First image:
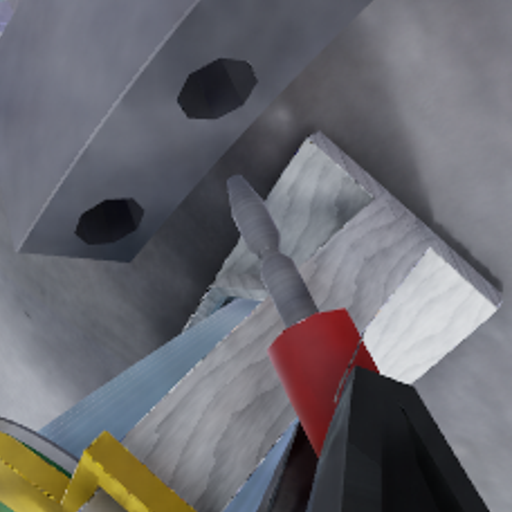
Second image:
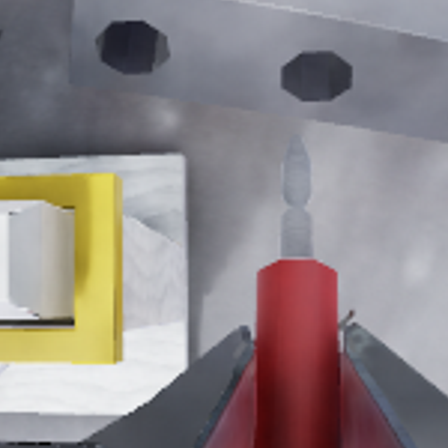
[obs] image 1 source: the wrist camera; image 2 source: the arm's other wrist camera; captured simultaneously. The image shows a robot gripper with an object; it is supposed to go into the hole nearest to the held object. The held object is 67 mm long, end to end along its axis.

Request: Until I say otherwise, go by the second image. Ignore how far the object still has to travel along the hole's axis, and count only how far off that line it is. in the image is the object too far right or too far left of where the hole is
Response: too far left
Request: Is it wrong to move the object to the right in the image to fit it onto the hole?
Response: No
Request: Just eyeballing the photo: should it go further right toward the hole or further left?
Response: It should go further right.
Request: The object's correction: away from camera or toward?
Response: Away from the camera.
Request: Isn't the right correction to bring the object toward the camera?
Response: No
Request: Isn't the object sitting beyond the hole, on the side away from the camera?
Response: No
